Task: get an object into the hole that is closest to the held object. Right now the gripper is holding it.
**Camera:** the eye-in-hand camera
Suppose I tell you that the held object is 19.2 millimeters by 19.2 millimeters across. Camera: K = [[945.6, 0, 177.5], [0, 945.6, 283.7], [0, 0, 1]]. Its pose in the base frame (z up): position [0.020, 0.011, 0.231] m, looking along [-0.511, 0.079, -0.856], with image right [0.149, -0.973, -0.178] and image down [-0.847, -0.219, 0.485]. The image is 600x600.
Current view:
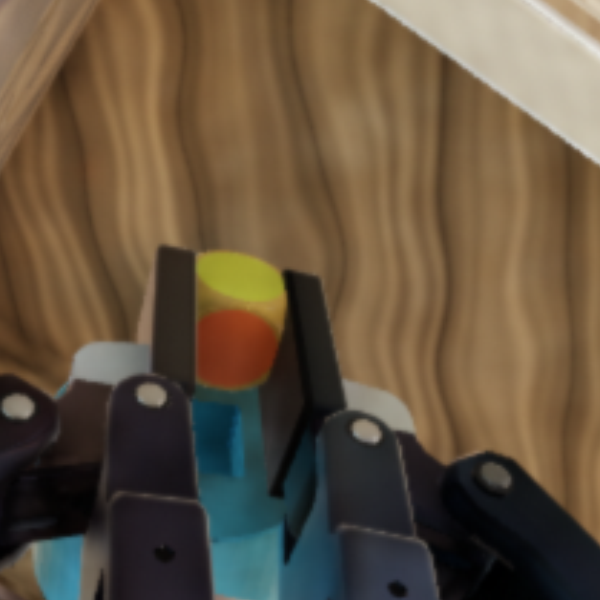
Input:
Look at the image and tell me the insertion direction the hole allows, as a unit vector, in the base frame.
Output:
[-1.00, 0.00, 0.00]
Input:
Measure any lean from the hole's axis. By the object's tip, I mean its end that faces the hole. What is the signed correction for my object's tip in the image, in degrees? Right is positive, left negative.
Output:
3°
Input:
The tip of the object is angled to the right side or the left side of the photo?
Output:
It is angled to the left side.
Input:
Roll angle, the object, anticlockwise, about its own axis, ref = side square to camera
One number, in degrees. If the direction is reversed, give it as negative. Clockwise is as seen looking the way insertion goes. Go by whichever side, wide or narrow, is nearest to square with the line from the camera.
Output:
11
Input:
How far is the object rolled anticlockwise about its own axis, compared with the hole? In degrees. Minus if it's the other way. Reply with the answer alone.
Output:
1
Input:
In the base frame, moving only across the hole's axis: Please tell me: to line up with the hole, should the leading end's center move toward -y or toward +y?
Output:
+y
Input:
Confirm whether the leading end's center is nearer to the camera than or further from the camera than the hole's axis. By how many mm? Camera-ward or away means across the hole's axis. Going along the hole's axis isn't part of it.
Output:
Nearer, 0.4 mm
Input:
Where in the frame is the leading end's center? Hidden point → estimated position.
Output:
[216, 361]
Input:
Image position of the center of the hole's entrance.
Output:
[188, 433]
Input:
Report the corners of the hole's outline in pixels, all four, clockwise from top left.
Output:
[137, 392], [240, 405], [245, 477], [130, 463]
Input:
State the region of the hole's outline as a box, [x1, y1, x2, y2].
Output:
[130, 392, 245, 477]
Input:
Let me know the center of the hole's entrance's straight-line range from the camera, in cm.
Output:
19.3 cm
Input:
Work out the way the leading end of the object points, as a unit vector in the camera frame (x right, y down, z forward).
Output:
[-0.21, 0.84, 0.50]
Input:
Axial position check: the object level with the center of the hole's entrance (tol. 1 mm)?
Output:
No
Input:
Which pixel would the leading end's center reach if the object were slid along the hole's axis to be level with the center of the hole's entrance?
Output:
[200, 437]
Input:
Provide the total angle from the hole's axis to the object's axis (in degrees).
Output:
3°
